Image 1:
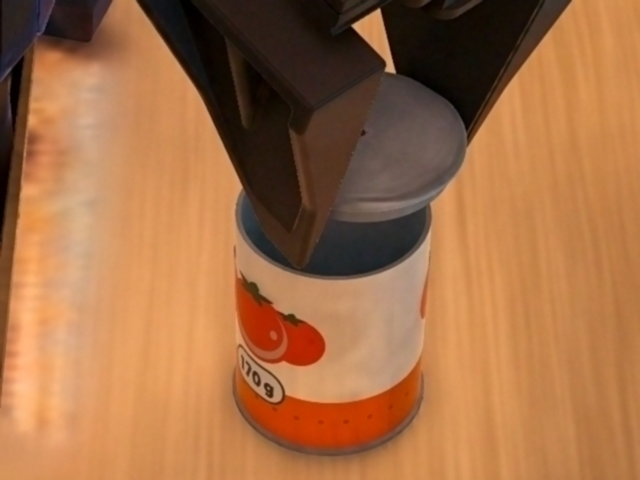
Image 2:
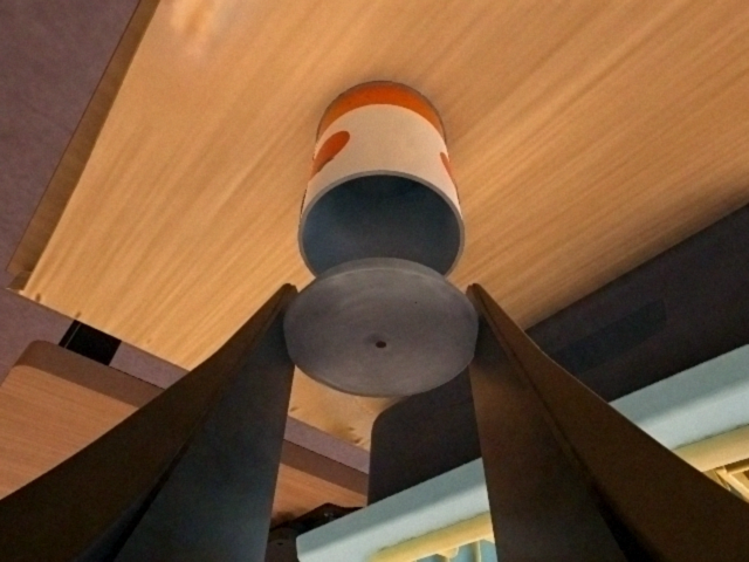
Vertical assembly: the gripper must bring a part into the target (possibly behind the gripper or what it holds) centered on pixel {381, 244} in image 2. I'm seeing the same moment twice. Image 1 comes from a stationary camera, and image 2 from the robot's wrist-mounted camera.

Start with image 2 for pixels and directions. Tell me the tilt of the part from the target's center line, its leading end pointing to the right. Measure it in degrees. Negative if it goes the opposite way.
0
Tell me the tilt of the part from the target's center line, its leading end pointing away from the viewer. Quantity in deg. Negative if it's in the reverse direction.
0
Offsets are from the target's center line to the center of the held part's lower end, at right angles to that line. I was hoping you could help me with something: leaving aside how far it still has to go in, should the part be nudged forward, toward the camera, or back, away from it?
forward
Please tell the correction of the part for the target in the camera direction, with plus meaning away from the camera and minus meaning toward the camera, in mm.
-7.5 mm
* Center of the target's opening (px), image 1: (333, 212)
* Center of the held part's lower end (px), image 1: (359, 159)
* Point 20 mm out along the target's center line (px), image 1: (335, 144)
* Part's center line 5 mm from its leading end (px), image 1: (360, 142)
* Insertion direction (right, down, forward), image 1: [-0.02, 0.74, 0.68]
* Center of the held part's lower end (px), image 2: (380, 321)
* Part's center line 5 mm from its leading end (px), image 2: (380, 336)
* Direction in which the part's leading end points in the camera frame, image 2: [0.02, -0.68, 0.73]
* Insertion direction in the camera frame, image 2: [0.01, -0.68, 0.73]
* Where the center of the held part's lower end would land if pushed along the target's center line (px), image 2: (380, 266)
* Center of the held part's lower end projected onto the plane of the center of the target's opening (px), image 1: (356, 229)
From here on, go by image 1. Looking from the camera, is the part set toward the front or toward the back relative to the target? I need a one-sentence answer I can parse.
It is set toward the front.
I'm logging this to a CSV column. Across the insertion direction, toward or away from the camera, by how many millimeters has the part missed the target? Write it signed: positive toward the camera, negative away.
5.3
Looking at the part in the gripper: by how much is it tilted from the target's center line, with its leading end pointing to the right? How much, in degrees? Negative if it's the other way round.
0
